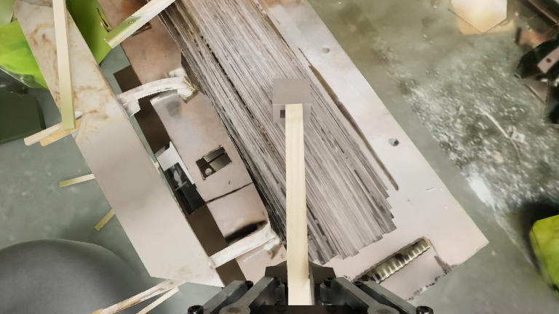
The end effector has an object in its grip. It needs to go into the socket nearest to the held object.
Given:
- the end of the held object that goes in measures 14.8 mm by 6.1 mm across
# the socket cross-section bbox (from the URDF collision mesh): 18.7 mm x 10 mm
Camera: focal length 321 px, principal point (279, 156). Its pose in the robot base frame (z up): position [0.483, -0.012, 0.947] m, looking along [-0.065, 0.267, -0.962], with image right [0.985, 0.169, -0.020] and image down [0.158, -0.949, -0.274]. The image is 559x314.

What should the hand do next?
Tilt the object's tail end 12.5° toward the viewer, pivoting on its leading end. Turn it 7.2° clockwise, as seen from its tail end. Shift the object 3.4 mm to the left and 12.2 mm away from the viewer. Then slide it straight in.
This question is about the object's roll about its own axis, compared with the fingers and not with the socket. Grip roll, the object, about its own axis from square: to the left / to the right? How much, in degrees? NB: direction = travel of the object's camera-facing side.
7.2° left
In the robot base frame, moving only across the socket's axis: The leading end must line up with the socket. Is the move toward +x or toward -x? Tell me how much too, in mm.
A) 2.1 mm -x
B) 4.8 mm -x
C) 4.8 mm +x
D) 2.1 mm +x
A
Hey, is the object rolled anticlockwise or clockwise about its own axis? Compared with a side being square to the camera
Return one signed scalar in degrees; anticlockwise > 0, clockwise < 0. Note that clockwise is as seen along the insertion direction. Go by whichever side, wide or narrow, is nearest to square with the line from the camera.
5.5
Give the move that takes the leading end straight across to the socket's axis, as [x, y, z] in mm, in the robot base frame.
[-2.1, -5.0, -11.4]
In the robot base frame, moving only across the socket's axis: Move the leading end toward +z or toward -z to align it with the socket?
-z
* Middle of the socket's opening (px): (290, 113)
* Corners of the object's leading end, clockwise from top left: (284, 104), (302, 103), (302, 107), (285, 108)
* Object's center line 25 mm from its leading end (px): (294, 131)
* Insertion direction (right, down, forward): [0.00, -0.79, 0.61]
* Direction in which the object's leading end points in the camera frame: [0.00, -0.90, 0.43]
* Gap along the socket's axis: 2.9 mm
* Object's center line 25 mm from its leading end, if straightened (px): (294, 127)
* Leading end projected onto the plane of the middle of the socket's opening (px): (293, 103)
